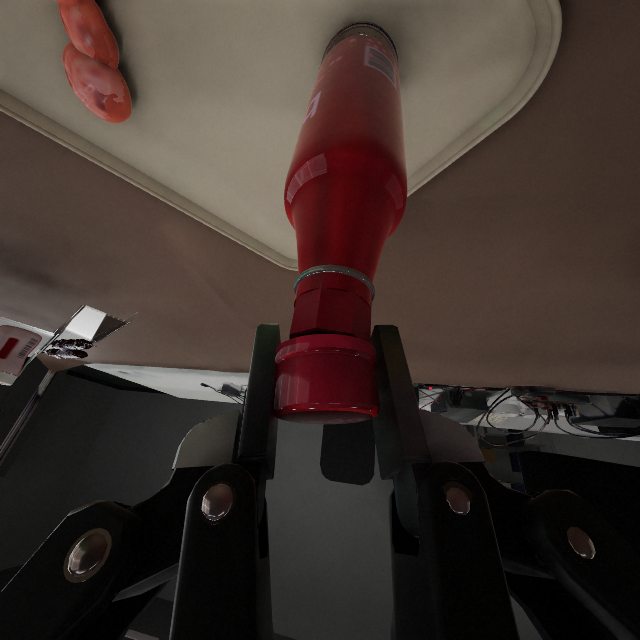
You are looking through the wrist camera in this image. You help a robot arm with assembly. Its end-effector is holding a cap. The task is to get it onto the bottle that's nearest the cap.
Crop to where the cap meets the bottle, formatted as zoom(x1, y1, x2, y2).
zoom(250, 260, 430, 440)
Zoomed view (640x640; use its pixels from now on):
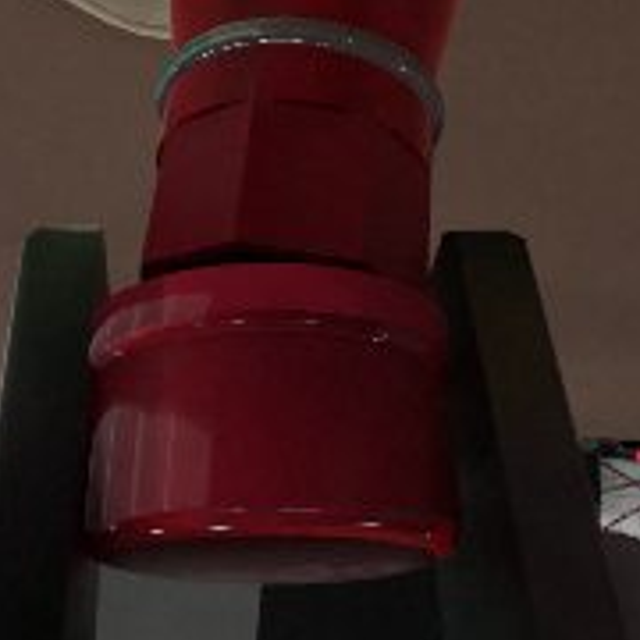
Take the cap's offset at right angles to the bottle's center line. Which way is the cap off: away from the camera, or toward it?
away
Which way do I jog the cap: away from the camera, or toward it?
toward
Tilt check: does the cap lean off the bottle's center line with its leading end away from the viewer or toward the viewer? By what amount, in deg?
0°
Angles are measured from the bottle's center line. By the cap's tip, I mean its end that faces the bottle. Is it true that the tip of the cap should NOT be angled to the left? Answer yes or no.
yes
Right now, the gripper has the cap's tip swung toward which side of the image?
Left
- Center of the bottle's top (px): (276, 309)
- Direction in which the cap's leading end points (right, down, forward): [0.00, -0.88, 0.47]
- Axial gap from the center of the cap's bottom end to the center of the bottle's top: 2.0 mm
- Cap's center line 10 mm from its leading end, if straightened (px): (251, 460)
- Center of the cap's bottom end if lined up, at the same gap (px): (274, 332)
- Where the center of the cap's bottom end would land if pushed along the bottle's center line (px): (268, 315)
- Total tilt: 7°
